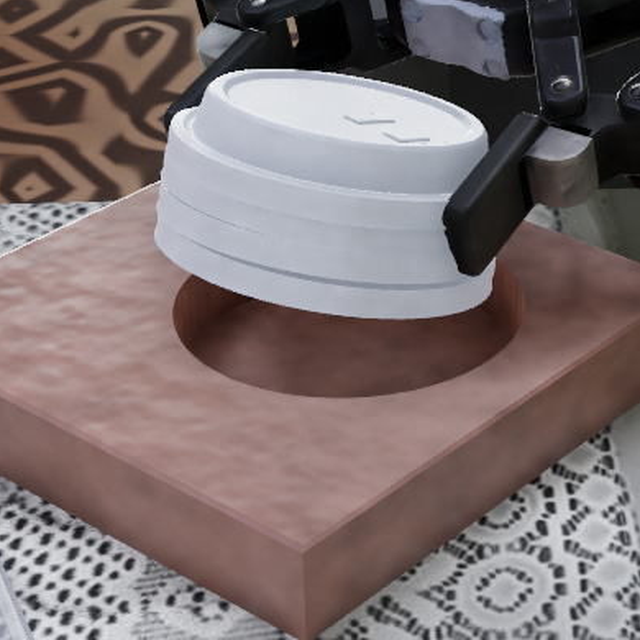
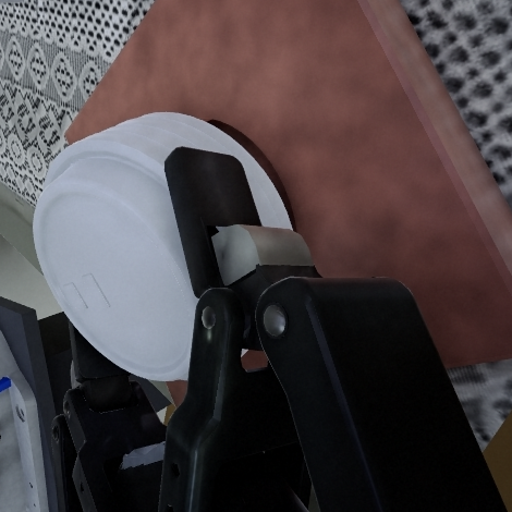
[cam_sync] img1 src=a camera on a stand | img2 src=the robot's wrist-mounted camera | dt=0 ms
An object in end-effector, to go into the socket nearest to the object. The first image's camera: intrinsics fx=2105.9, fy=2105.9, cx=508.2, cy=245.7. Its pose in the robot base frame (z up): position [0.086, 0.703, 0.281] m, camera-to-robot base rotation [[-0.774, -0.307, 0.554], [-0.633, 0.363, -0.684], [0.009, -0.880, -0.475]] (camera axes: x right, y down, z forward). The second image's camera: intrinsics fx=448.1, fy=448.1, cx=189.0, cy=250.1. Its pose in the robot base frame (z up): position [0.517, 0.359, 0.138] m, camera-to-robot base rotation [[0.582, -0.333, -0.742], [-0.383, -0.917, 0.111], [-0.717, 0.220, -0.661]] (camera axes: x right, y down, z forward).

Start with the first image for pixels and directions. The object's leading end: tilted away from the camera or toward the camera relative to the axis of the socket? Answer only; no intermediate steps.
toward

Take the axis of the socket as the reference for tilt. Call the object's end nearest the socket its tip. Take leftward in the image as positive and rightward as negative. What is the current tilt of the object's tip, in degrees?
11°

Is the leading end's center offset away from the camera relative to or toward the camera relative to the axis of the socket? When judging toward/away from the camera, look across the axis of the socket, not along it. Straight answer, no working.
away

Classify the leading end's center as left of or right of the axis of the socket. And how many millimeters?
left, 5.8 mm

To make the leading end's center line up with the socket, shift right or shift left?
right

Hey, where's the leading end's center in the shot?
(324, 259)

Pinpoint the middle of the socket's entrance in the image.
(349, 303)

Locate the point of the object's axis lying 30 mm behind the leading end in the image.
(344, 141)

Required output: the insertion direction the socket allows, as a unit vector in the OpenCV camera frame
[-0.01, 0.88, 0.48]

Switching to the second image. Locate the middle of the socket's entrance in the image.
(199, 236)

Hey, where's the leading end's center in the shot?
(187, 232)

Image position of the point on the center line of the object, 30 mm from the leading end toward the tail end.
(129, 275)

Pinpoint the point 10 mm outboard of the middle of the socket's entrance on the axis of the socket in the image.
(179, 242)

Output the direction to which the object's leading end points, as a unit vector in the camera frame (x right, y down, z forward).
[0.58, -0.46, 0.67]

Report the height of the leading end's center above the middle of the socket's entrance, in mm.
10.5 mm

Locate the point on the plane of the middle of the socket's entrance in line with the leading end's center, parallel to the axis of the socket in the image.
(208, 226)

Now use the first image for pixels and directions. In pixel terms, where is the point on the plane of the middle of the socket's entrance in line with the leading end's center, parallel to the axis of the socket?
(325, 297)
